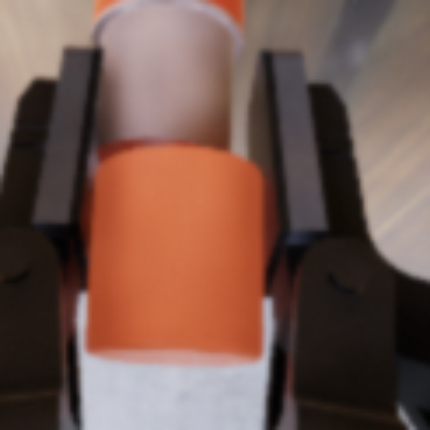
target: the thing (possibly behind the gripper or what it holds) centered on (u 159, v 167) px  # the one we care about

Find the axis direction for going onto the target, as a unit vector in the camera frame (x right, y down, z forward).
[0.06, -0.95, 0.31]
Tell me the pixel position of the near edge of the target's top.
[159, 137]
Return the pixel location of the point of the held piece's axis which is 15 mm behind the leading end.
[175, 269]
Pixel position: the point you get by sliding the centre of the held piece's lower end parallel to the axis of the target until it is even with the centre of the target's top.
[179, 161]
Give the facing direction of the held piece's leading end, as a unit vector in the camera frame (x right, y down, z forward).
[0.04, -0.95, 0.31]
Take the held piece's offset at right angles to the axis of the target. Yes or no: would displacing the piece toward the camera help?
No
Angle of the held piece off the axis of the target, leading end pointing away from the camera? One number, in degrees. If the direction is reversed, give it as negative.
0
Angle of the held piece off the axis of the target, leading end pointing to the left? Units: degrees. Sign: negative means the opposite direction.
1
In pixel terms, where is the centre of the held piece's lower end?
[178, 179]
